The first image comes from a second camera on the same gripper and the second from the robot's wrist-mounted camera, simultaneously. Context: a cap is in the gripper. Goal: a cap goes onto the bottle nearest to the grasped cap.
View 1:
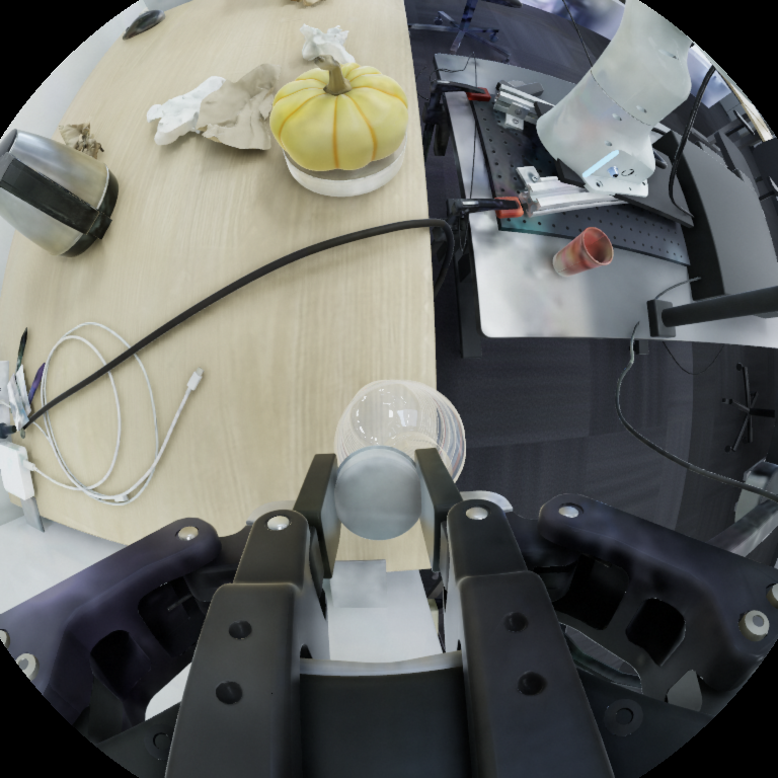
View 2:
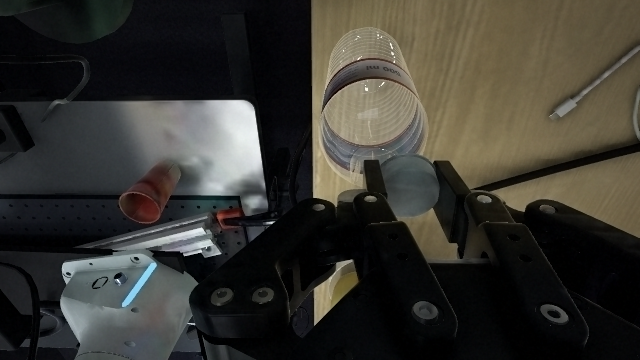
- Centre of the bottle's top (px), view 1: [416, 476]
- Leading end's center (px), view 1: [378, 487]
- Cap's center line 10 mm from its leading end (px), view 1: [379, 499]
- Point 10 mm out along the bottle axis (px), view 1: [421, 485]
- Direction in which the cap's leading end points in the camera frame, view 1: [-0.05, -0.05, 1.00]
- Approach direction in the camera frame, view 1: [-0.07, -0.03, 1.00]
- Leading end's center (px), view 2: [405, 179]
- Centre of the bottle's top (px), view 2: [376, 180]
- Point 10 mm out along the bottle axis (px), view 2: [378, 192]
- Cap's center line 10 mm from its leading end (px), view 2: [408, 192]
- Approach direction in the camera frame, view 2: [0.07, -0.57, 0.82]
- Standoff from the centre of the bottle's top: 2.5 mm
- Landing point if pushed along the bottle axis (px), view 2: [404, 176]
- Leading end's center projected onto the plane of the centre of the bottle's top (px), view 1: [378, 485]

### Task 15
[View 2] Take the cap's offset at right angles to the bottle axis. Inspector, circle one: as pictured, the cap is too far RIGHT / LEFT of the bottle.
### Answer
Right

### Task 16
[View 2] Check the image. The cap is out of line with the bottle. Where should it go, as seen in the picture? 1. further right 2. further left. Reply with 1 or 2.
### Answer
2
